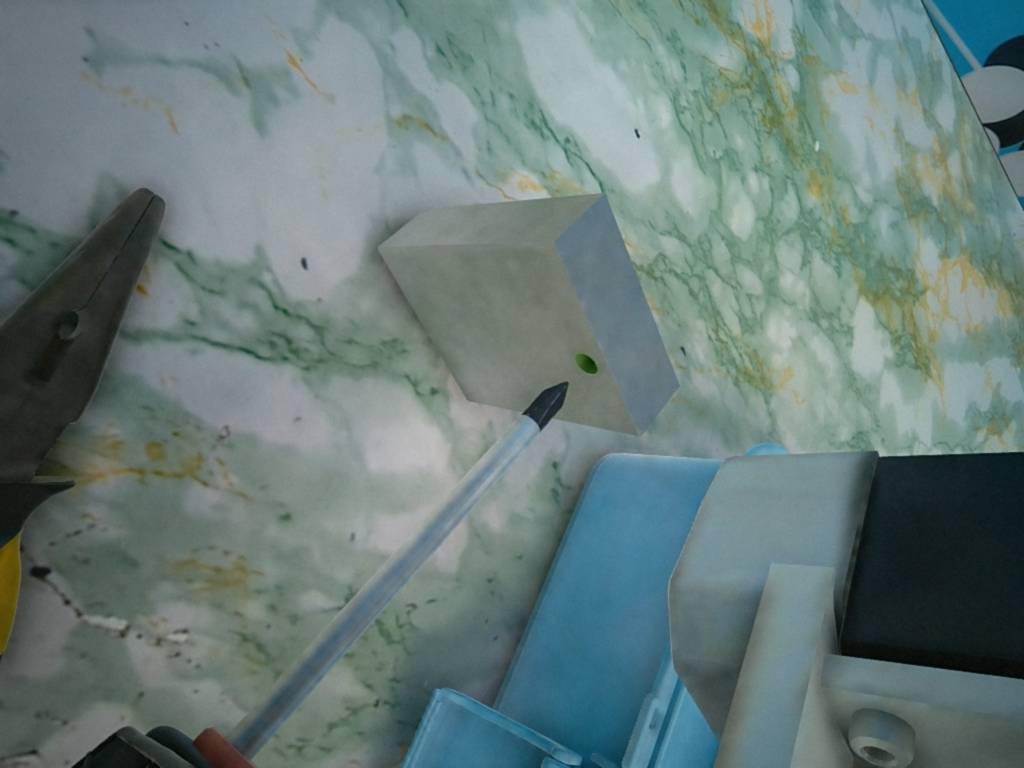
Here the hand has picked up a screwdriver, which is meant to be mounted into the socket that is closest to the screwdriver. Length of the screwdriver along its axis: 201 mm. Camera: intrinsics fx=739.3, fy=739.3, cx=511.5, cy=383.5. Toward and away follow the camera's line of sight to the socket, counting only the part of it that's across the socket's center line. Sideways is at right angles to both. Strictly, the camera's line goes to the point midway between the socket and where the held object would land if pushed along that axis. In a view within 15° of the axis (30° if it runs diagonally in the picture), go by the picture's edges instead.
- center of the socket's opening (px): [586, 363]
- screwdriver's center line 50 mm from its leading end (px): [428, 537]
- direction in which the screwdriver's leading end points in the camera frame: [0.61, -0.63, 0.48]
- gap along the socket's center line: 12 mm
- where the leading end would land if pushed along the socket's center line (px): [595, 350]
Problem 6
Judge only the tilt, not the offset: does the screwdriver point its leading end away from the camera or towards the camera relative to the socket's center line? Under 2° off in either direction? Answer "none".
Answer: none
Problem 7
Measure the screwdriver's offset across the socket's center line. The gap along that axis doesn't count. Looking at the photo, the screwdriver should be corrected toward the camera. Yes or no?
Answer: No
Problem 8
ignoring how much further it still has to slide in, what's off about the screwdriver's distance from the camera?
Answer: it's too close
